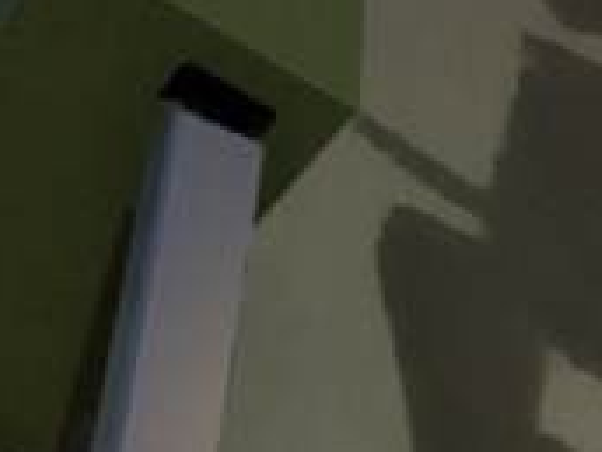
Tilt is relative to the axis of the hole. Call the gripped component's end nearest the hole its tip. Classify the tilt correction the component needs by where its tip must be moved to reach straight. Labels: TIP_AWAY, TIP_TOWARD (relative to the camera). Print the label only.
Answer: TIP_AWAY
